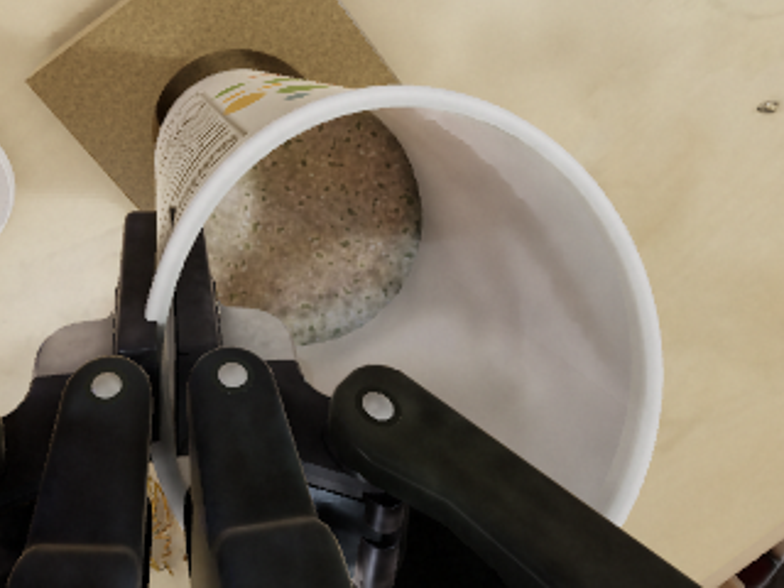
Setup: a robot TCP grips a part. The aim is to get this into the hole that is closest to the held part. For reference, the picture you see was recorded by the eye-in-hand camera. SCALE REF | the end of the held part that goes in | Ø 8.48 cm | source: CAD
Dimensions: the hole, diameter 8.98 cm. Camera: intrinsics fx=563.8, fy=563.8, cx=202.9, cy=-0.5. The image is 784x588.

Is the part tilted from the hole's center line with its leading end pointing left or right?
Left

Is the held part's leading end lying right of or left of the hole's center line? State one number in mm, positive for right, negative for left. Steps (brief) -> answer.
Leading end at (244, 159), hole at (238, 132)
Gap along the axis ≈ 27.0 mm
Pushed straight in, it lands at (240, 134)
Its miss has a component of 2.1 px right
Scale that way ≈ 1.95 px/mm
Offset = 2.1 / 1.95 = 1.1 mm
Final answer: +1.1

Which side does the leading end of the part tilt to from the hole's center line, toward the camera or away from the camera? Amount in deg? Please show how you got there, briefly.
Leading end at (244, 159)
50 mm back along its center line: (265, 185)
If it were straight, that would be at (254, 224)
The difference has a component of 33.5 px toward the camera
At about 2.36 px/mm, that's 33.5 / 2.36 = 14.2 mm
Its rear end leans asin(14.2 / 50) = 16° that way, so its leading end points away from the camera
Final answer: Away, 16°
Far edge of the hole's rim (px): (249, 209)
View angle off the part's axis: 14°
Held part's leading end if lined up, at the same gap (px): (242, 157)
